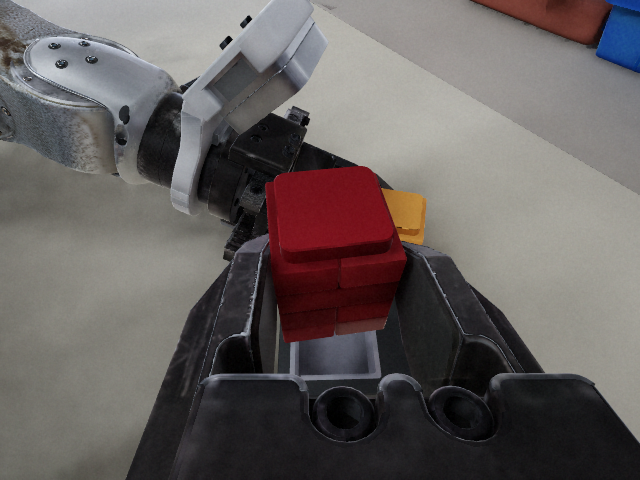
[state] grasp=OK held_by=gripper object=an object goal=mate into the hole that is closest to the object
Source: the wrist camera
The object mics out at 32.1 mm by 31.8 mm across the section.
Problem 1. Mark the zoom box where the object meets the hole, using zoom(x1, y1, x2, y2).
zoom(230, 170, 490, 430)
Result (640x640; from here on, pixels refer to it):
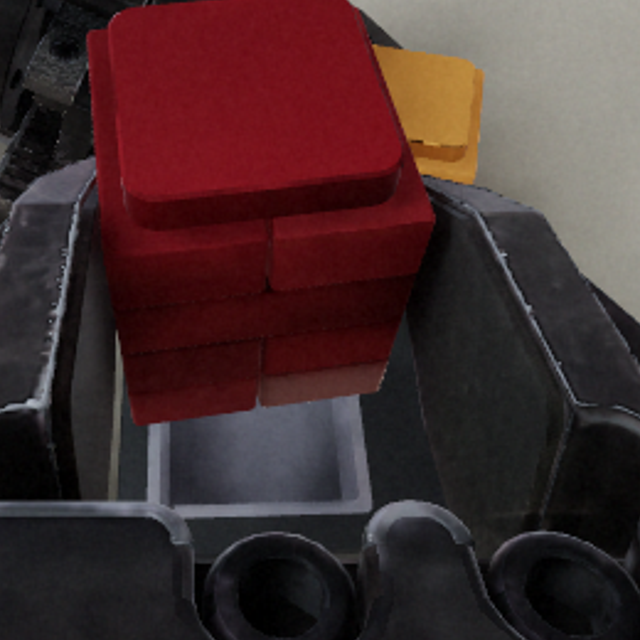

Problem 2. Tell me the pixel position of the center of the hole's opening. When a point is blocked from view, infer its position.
(254, 408)

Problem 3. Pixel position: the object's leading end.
(238, 303)

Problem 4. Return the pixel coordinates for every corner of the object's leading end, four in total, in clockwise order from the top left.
(115, 224), (326, 199), (380, 393), (133, 428)

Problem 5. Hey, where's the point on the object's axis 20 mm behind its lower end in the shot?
(242, 218)

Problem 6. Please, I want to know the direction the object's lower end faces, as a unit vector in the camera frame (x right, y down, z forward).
[0.00, 0.63, 0.78]

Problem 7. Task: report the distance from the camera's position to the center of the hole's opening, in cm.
16.0 cm

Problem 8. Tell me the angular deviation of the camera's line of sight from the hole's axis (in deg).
23

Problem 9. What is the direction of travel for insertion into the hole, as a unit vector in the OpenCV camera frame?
[0.02, 0.62, 0.78]

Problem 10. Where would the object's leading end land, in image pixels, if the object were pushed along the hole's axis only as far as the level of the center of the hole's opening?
(239, 422)

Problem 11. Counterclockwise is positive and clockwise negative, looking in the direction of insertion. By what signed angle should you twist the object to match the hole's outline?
-7°

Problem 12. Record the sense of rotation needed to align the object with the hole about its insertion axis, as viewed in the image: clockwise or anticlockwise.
clockwise

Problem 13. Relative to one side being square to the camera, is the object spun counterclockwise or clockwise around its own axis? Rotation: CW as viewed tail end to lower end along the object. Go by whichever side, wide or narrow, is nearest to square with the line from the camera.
Counterclockwise

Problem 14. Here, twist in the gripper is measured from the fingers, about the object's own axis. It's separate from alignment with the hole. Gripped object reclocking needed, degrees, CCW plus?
-8°

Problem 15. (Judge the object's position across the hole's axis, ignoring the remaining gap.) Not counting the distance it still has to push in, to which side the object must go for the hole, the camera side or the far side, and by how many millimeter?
To the far side, 2.6 mm.

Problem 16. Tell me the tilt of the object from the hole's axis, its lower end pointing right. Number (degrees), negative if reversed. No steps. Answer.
-1

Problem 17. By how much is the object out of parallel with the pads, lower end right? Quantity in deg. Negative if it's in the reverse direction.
1

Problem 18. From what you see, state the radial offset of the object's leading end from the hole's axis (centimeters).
0.37

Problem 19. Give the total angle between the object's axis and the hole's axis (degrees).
1
